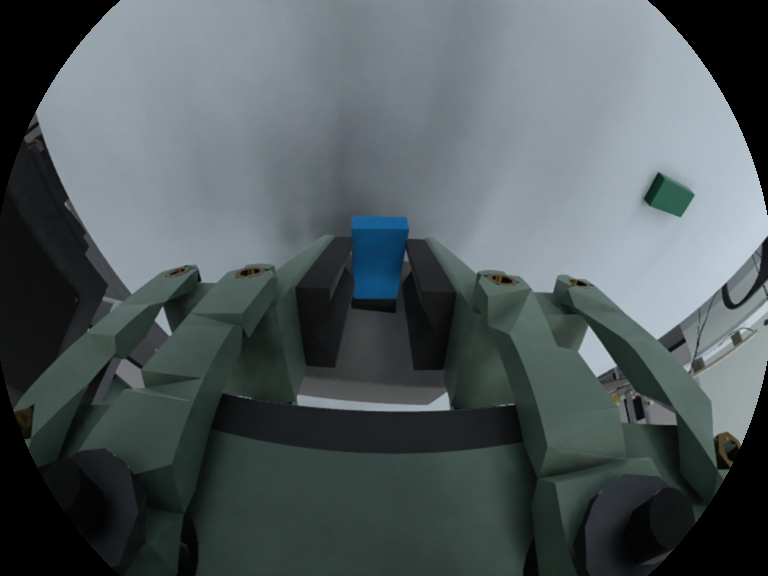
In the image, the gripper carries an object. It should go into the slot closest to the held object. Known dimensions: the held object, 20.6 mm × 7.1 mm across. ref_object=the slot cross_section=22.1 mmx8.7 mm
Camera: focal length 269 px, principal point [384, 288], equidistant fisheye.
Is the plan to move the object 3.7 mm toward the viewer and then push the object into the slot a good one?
No. Tilt the object's tail end 5° to the right, pivoting on its leading end. Roll it 4° clockwise, as seen from its tail end. Then make that move, and guide it straight in.
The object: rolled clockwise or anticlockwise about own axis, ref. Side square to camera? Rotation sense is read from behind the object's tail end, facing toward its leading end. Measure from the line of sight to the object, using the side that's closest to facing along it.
Anticlockwise
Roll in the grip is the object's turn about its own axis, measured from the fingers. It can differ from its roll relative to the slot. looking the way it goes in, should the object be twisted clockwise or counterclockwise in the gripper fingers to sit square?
clockwise
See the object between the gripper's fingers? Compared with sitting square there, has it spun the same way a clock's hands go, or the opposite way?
It has spun the opposite way to a clock's hands, by 4°.
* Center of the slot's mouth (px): [373, 303]
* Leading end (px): [375, 293]
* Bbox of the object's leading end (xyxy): [353, 287, 396, 299]
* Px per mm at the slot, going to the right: 2.1
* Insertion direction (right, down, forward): [-0.16, 0.59, 0.79]
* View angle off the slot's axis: 34°
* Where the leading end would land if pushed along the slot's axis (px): [374, 297]
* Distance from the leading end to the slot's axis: 3.7 mm
